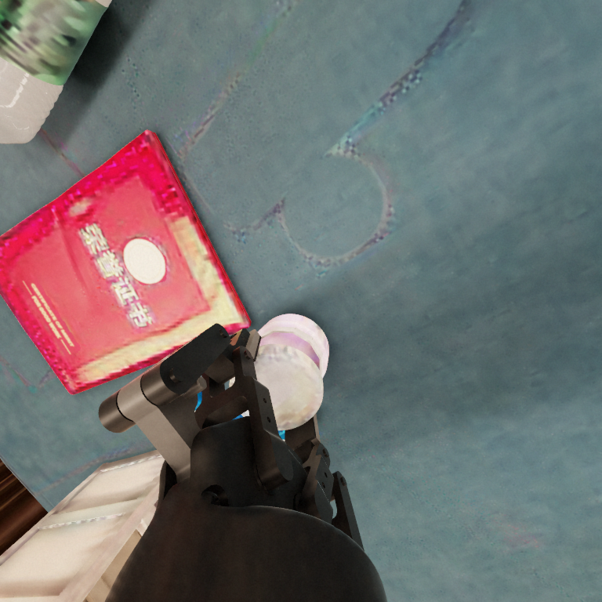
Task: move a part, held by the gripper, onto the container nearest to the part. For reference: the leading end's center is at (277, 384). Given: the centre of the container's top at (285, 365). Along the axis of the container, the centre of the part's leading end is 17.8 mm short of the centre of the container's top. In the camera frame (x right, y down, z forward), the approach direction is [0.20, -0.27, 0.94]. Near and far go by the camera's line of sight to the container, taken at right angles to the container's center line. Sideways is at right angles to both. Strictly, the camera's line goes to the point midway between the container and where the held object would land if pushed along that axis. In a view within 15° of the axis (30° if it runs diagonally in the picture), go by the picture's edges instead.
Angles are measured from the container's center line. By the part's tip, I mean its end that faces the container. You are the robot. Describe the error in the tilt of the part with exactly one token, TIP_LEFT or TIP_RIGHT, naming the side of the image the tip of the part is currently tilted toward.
TIP_LEFT
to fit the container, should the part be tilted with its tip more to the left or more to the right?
right
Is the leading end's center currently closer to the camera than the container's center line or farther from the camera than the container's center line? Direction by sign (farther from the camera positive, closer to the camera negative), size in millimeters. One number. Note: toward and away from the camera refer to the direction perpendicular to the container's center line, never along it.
4.1
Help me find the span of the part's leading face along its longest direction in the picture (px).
91
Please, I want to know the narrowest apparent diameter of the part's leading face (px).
76
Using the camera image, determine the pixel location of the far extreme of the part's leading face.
(260, 416)
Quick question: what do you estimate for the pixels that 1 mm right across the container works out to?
1.4
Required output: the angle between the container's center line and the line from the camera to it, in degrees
33
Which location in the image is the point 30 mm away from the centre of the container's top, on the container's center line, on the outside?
(272, 389)
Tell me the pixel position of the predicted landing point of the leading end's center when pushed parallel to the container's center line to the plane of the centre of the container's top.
(284, 370)
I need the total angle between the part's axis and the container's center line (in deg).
9
